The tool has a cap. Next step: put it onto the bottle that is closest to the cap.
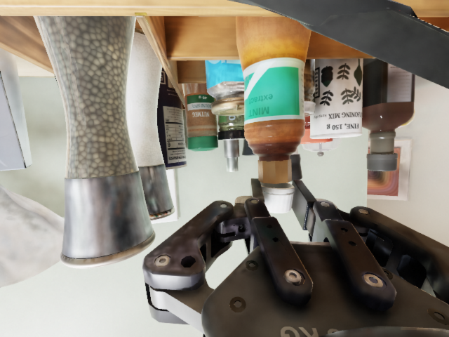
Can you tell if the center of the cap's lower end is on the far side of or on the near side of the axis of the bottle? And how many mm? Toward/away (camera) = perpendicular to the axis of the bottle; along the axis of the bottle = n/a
Hard to tell from this view: probably between 2 mm to the far side and 21 mm to the far side. I'd look again from closer, or from another side.
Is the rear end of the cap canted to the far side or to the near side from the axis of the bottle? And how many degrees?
far side, 1°
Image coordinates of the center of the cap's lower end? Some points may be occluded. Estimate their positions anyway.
[275, 184]
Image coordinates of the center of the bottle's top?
[274, 180]
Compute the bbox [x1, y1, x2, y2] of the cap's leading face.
[256, 180, 295, 189]
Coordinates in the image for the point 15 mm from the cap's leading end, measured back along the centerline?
[273, 202]
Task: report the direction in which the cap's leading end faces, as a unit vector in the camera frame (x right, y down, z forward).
[0.04, -0.99, -0.15]
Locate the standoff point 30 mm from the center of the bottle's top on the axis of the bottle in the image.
[275, 218]
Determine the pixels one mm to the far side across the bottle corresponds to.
0.2
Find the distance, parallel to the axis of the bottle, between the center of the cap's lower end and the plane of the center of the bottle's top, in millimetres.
4 mm
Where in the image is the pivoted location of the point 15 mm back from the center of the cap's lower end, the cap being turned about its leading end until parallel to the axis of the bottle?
[275, 202]
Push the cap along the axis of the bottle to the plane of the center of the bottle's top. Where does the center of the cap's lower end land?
[275, 179]
